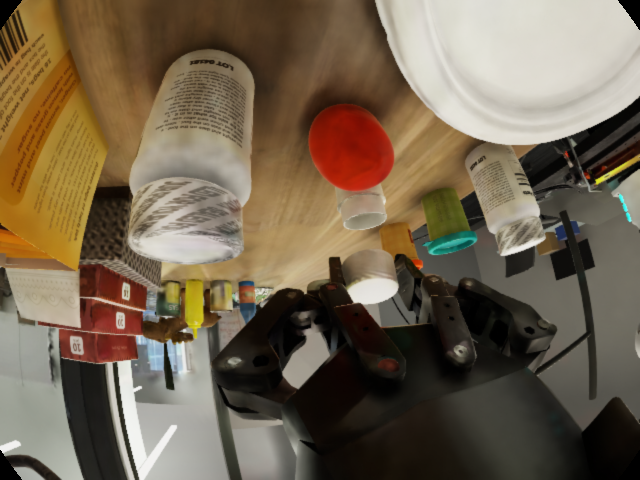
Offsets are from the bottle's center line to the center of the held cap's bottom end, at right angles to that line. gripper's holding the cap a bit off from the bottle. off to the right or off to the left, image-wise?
to the left

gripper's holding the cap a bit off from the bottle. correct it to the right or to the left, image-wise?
to the right

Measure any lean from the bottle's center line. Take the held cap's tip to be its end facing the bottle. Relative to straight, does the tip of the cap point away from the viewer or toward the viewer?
away
